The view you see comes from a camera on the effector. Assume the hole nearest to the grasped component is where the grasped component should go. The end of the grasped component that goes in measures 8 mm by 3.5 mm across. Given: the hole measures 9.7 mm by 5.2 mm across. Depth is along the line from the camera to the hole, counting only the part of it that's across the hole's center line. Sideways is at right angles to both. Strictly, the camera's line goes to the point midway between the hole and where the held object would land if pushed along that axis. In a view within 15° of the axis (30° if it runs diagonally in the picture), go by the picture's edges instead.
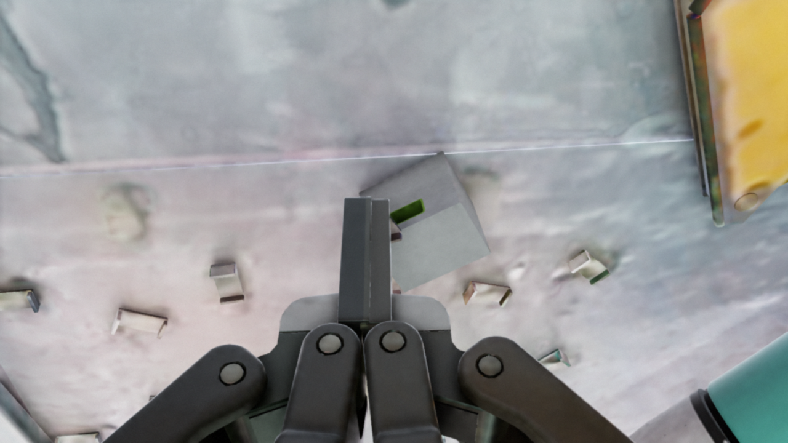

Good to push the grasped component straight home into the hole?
Not yet. Tilt the grasped component's tail end 8° away from the camera, pivoting on its leading end. Twist it 13° counterclockwise, as seen from its tail end. Move the grasped component 8.2 mm right and 6.6 mm away from the camera. Then slide it straight in.
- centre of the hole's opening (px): (406, 212)
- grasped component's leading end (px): (388, 238)
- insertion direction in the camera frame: [0.44, 0.61, 0.66]
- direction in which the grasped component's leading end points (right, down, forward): [0.41, 0.52, 0.75]
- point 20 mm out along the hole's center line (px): (373, 165)
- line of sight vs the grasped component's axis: 40°
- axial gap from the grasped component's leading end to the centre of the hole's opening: 1.8 mm
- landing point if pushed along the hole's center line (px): (391, 242)
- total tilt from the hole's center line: 8°
